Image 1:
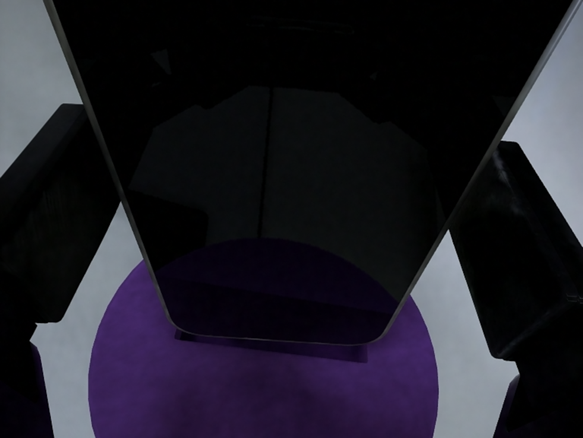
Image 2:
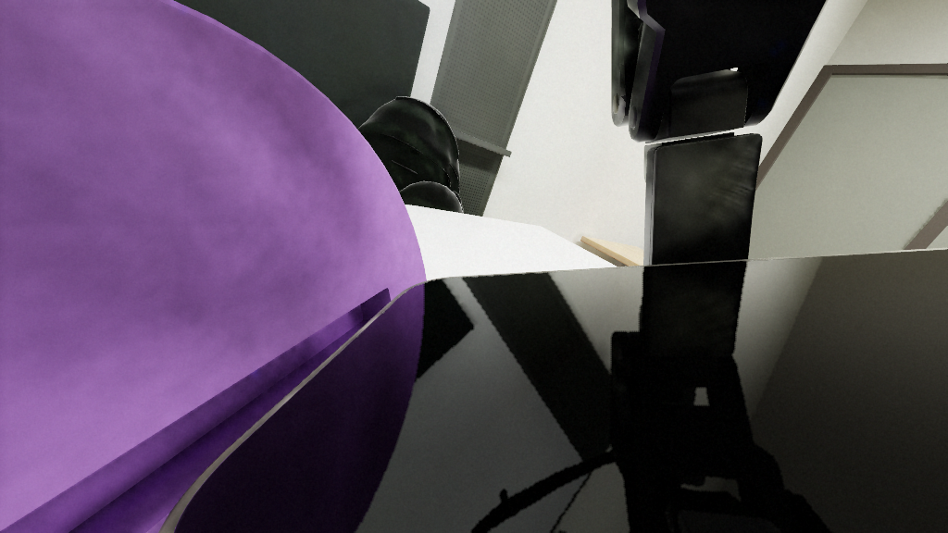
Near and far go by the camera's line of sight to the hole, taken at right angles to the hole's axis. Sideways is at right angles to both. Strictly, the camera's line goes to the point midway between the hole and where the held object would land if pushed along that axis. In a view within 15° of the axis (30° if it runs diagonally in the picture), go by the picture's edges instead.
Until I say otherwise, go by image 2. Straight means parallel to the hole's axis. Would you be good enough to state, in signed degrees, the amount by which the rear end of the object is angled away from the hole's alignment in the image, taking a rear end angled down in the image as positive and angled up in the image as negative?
-2°
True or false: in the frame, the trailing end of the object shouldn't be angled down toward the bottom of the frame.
False
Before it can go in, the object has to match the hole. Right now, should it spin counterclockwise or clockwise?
clockwise
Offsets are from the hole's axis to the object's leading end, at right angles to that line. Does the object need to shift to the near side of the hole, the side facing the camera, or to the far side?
far
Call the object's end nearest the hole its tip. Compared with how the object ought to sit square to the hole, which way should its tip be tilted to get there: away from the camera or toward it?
Away from the camera
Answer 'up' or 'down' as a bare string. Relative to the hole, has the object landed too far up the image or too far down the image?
up
